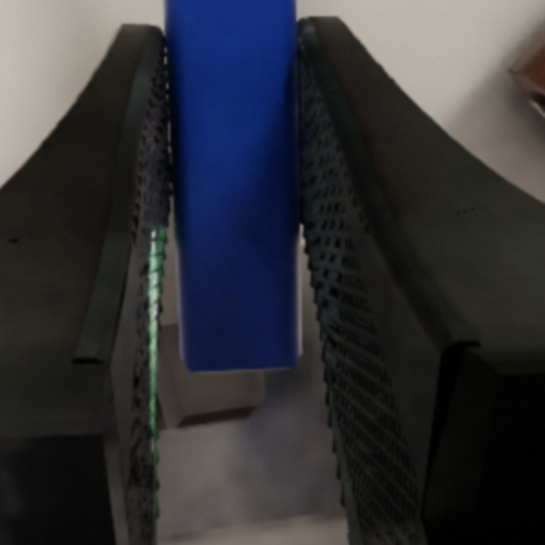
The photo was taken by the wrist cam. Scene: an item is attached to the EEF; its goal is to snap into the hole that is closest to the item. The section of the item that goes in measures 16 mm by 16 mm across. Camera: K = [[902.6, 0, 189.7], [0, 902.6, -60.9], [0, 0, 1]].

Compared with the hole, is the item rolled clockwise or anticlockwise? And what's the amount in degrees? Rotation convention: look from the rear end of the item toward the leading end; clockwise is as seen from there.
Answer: Anticlockwise, 2°
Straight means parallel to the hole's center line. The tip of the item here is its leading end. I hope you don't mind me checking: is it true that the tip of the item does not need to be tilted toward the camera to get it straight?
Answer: Yes
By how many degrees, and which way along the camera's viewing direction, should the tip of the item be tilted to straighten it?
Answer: 11° away from the camera
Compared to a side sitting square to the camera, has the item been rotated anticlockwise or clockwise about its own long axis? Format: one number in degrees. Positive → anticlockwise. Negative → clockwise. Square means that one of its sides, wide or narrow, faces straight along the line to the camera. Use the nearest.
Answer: 3
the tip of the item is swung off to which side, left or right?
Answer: left
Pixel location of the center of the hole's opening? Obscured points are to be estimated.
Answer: [201, 368]
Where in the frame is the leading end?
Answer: [238, 344]
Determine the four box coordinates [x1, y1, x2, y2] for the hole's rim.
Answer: [138, 310, 268, 434]
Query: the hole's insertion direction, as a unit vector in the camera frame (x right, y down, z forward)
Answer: [0.19, 0.89, 0.41]
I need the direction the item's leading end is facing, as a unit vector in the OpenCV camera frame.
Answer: [0.04, 0.98, 0.21]
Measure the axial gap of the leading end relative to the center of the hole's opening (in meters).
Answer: 0.003 m
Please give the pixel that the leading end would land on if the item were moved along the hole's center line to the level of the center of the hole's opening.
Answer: [242, 361]
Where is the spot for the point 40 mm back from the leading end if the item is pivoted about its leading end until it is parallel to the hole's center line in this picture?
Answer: [181, 107]
